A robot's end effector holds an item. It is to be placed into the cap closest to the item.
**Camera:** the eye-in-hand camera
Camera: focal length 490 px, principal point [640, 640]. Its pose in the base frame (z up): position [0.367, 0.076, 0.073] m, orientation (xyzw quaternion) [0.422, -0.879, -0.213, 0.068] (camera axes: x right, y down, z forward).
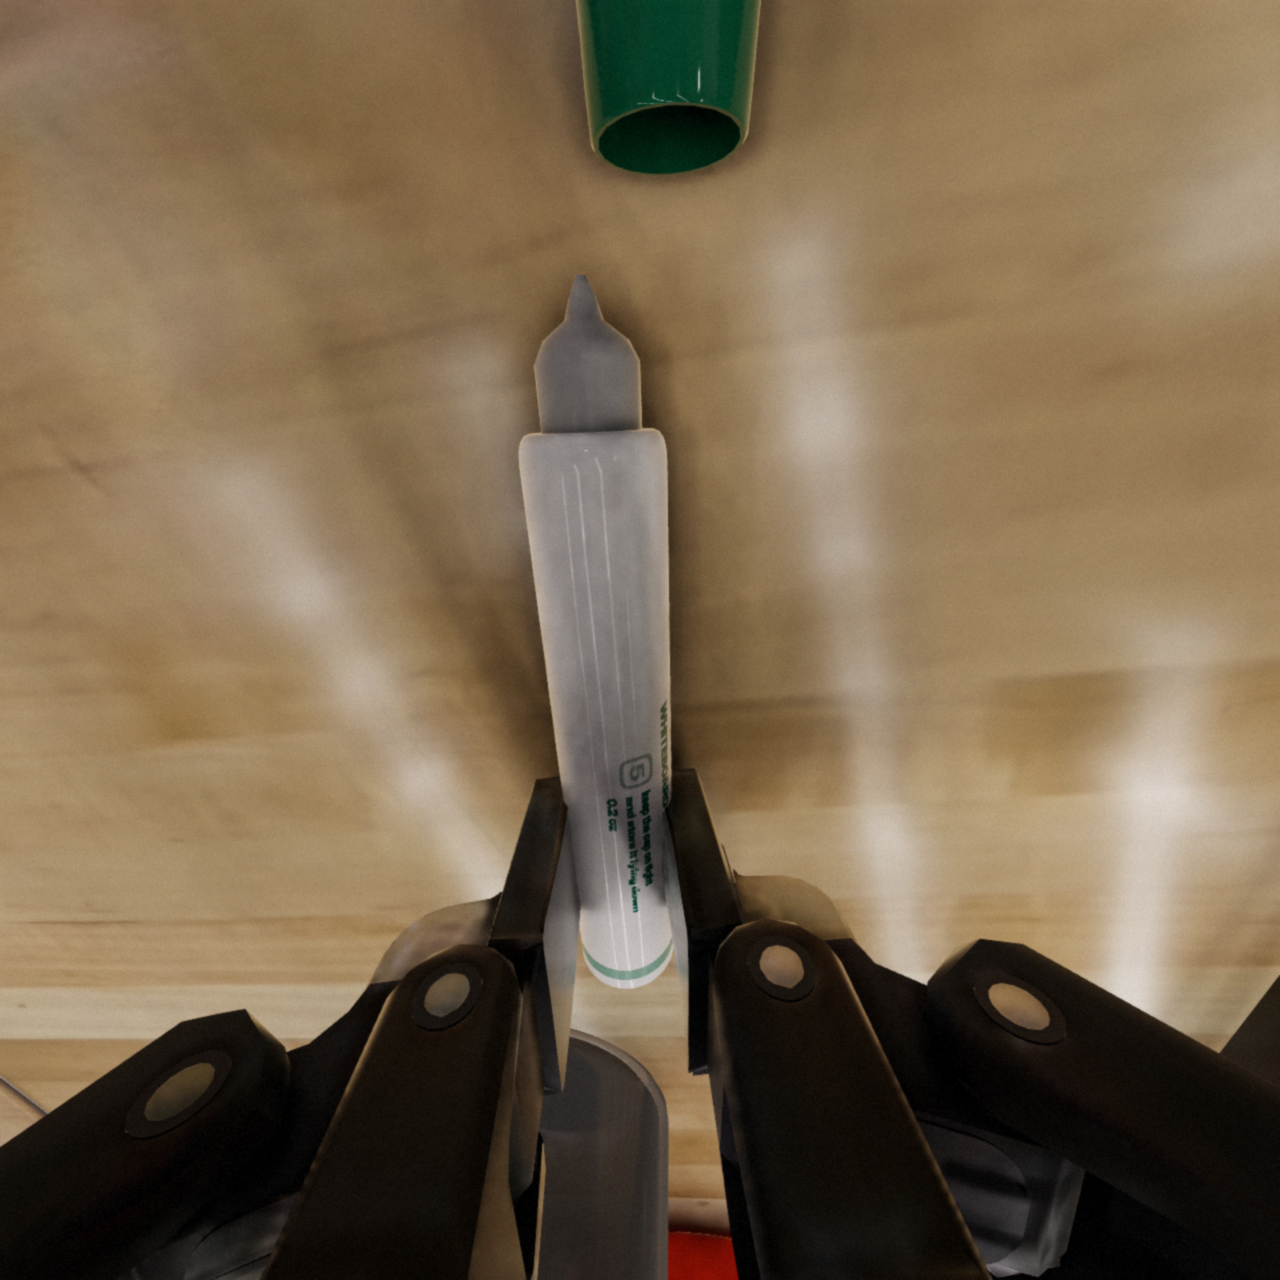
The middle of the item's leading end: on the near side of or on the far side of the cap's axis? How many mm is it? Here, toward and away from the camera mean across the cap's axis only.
Near side, 0.7 mm

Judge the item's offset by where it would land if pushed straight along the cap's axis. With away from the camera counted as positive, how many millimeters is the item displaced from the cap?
-0.7 mm

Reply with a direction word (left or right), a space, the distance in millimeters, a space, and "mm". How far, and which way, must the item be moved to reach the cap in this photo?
right 9.4 mm

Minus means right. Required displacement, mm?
-9.4 mm

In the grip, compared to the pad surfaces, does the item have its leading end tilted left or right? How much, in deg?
Right, 1.0 deg

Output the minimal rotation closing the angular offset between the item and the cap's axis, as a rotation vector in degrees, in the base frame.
[-1, -1, 0]

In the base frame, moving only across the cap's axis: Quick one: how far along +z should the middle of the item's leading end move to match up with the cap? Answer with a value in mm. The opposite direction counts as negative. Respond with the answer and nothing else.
-1.4

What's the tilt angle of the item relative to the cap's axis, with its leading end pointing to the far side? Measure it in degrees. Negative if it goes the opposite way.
+1.2

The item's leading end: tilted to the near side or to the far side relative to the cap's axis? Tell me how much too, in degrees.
Far side, 1.2 deg

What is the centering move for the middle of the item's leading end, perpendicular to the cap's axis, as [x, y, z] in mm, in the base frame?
[-5.7, -7.4, -1.4]

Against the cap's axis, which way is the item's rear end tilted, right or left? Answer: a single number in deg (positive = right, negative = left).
+0.1
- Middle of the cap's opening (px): [668, 143]
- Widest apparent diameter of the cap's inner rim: 143 px
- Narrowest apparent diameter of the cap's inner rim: 68 px
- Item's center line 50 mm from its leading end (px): [610, 689]
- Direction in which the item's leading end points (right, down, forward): [-0.04, -0.91, -0.41]
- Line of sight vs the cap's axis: 70.5 deg
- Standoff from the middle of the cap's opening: 10.3 mm
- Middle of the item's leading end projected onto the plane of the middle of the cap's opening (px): [571, 144]
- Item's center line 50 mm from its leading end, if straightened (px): [609, 685]
